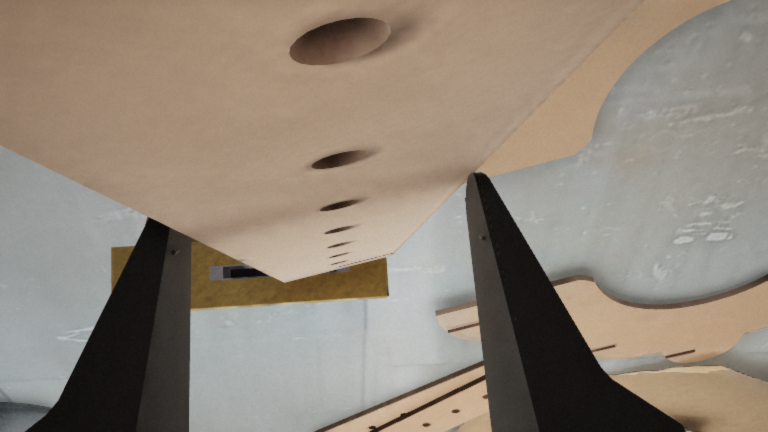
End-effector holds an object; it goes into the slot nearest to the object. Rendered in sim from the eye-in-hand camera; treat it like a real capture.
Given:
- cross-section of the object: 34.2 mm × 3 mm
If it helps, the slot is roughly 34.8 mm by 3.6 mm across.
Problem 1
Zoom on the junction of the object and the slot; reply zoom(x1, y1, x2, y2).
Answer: zoom(110, 22, 520, 432)
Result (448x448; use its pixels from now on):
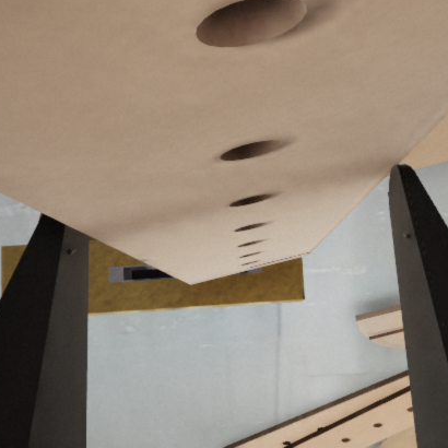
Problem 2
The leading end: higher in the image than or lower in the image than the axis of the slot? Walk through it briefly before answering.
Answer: Leading end at (248, 264), slot at (185, 269)
Gap along the axis ≈ 0.6 mm
Pushed straight in, it lands at (248, 264)
Its miss has a component of 5.2 px toward the top of the picture
Scale that way ≈ 3.53 px/mm
Offset = 5.2 / 3.53 = 1.5 mm
Answer: Higher
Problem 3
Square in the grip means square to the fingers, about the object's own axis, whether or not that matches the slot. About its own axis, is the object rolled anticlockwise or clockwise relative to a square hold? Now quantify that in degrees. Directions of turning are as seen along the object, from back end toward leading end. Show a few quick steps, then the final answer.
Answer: Across its leading end, its midline runs from (189, 279) to (307, 250)
Square in the fingers, that would run from (187, 267) to (308, 261)
So it's rolled about 11° anticlockwise
Answer: 11 degrees anticlockwise
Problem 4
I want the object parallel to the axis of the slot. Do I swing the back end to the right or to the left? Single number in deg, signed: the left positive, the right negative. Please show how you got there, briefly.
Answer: Leading end at (248, 264)
50 mm back along its center line: (248, 248)
If it were straight, that would be at (242, 247)
The difference has a component of 5.9 px to the right
At about 4.71 px/mm, that's 5.9 / 4.71 = 1.3 mm
Its back end leans asin(1.3 / 50) = 1° that way, so its leading end points to the left
Answer: +1
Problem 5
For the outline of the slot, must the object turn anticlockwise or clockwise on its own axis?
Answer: Clockwise
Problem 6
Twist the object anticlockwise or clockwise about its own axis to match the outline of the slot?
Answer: Clockwise
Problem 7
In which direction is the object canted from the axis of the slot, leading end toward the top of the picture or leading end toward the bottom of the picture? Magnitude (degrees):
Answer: 0 degrees
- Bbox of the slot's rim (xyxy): [123, 259, 247, 280]
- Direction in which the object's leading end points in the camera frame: [-0.07, 0.14, 0.99]
